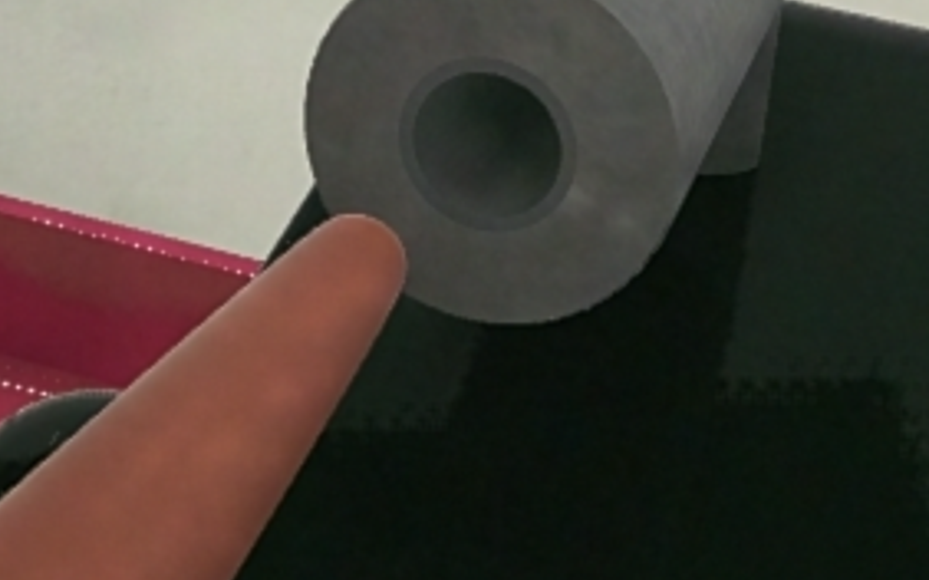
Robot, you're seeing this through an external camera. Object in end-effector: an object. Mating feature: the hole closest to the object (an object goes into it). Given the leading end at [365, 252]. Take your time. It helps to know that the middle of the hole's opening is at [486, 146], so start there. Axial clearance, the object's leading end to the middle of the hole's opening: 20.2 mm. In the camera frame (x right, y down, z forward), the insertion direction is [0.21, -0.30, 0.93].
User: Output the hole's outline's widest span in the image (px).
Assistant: 156
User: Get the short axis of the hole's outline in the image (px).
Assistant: 138
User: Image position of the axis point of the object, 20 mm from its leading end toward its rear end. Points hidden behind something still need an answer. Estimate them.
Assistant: [227, 415]
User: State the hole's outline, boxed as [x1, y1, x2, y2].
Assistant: [413, 72, 562, 217]
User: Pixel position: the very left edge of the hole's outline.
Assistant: [413, 140]
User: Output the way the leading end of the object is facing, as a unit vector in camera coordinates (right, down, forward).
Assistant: [0.20, -0.30, 0.93]
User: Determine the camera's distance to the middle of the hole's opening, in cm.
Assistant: 12.3 cm
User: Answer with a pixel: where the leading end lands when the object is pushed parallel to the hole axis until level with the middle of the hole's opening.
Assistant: [466, 139]
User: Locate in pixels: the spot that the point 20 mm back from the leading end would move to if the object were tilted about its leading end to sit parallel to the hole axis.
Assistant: [220, 414]
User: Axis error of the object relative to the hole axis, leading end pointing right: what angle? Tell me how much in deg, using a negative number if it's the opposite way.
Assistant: -1
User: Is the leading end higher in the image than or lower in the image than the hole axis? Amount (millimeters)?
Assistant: 0.4 mm higher
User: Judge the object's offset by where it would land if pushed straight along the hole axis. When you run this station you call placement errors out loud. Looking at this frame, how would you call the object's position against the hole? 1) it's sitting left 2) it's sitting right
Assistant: 1
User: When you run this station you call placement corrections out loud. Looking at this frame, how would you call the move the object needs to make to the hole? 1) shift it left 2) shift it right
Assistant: 2
